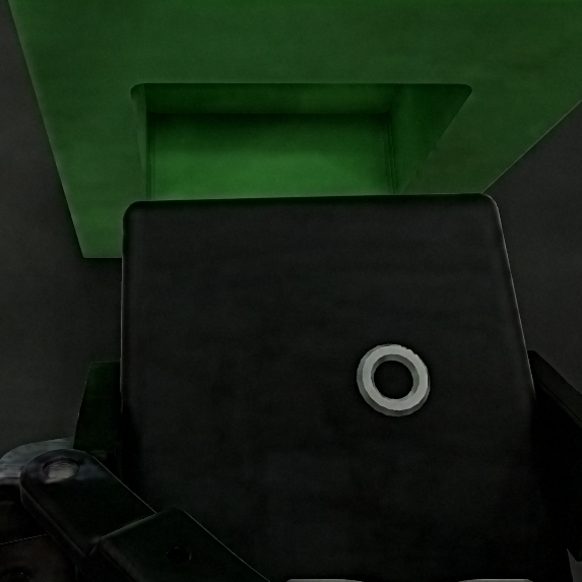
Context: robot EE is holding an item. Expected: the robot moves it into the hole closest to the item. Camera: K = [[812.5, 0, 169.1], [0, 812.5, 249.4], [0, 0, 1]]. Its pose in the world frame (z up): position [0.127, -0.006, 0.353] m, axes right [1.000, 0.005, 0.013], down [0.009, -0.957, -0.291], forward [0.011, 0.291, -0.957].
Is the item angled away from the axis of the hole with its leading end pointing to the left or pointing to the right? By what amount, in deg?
2.2 degrees left

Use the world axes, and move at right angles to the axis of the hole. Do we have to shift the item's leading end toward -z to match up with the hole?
Yes

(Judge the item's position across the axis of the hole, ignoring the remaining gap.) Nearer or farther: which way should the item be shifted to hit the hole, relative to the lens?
Farther

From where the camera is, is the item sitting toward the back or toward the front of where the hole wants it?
front

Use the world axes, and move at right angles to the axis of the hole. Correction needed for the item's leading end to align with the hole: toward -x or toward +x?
+x

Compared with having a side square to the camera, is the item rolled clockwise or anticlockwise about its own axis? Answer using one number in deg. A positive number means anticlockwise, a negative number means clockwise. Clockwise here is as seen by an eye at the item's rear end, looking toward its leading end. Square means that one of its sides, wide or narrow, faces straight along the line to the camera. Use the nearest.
-9.9

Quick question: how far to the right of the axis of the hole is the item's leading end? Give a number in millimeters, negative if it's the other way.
1

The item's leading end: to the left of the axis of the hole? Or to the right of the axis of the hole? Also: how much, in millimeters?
1 mm right

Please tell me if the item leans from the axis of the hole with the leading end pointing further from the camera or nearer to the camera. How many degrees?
7.5 degrees further

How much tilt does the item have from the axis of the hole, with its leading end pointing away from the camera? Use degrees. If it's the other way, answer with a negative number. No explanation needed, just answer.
7.5

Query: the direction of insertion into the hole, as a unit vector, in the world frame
[-0.01, 1.00, 0.00]

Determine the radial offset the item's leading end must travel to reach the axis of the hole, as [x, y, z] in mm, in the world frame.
[1.0, 0.0, -9.4]

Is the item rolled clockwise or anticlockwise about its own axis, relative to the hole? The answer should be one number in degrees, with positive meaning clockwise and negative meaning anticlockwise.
-1.1

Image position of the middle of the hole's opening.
[285, 152]

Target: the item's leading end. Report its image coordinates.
[293, 263]

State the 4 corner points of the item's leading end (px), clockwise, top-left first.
[128, 195], [507, 186], [411, 311], [140, 317]

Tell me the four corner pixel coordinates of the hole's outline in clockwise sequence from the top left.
[131, 82], [490, 83], [394, 201], [138, 201]

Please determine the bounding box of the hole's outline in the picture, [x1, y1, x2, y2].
[131, 82, 490, 201]

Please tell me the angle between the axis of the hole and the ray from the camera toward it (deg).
66.6

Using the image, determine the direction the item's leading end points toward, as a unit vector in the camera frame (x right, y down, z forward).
[-0.02, -0.91, 0.42]

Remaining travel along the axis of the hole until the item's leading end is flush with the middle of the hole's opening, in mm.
32 mm

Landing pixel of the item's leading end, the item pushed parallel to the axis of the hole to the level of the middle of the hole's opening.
[287, 136]

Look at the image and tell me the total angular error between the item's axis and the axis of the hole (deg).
7.8
